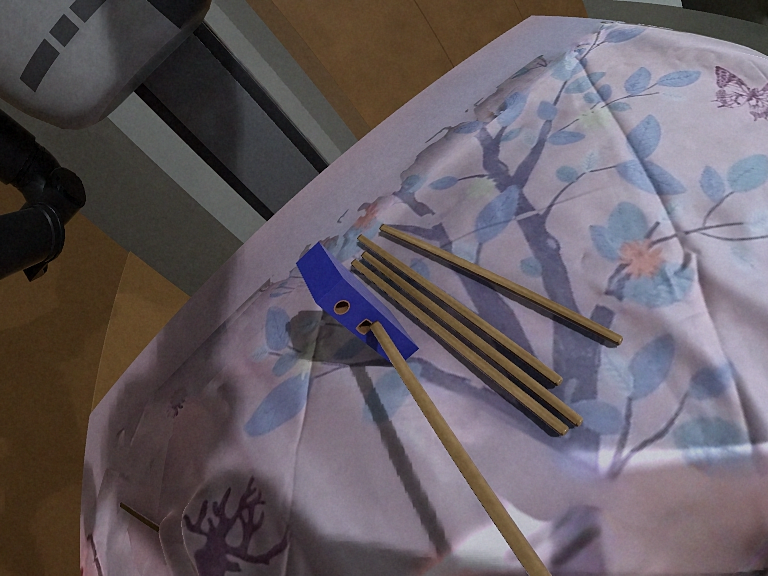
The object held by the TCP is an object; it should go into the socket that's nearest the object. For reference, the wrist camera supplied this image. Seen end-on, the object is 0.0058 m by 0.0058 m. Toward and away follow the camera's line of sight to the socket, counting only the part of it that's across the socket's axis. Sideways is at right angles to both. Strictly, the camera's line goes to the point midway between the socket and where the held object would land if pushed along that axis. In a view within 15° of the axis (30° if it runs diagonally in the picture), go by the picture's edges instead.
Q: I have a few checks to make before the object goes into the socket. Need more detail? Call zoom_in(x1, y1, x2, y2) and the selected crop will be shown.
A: zoom_in(330, 290, 430, 390)
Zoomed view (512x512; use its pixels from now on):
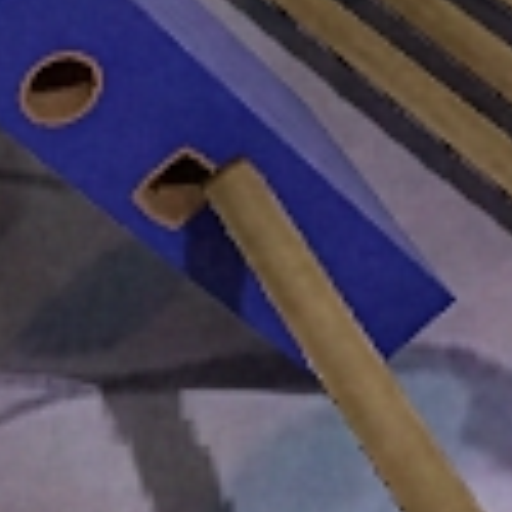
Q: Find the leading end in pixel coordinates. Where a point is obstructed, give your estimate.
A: (230, 179)
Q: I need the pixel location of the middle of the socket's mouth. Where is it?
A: (179, 189)
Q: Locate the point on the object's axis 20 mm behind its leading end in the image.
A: (302, 292)
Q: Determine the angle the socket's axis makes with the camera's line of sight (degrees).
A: 44
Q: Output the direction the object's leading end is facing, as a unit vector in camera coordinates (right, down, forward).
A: [-0.36, -0.47, 0.81]
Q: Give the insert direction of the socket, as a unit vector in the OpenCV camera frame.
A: [-0.41, -0.51, 0.76]
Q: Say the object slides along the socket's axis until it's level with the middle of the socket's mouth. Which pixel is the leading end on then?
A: (220, 165)
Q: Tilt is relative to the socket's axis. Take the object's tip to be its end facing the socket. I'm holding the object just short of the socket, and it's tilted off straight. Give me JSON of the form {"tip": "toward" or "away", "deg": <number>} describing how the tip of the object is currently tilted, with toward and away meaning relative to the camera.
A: {"tip": "away", "deg": 4}
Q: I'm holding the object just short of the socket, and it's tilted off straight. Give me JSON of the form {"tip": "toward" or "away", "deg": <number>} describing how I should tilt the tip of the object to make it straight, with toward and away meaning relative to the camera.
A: {"tip": "toward", "deg": 4}
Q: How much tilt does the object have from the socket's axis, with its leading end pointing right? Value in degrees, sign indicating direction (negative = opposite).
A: 1
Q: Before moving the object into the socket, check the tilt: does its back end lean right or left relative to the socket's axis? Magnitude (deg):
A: 1° left
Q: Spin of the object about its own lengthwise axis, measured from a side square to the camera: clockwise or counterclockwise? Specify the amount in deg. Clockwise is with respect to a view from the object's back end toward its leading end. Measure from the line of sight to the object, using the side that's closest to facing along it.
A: Hard to tell from this view: somewhere between 5° clockwise and 25° counterclockwise. I'd look again from closer, or from another side.
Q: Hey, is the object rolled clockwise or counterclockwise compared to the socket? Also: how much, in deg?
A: Hard to tell from this view: somewhere between 13° clockwise and 18° counterclockwise. A closer look or another angle would help.
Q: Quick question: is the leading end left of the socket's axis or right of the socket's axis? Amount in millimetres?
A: 4.9 mm right
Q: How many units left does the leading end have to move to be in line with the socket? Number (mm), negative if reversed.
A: 4.9
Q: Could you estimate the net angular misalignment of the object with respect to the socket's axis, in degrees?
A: 5
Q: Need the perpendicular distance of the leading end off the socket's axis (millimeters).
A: 4.9
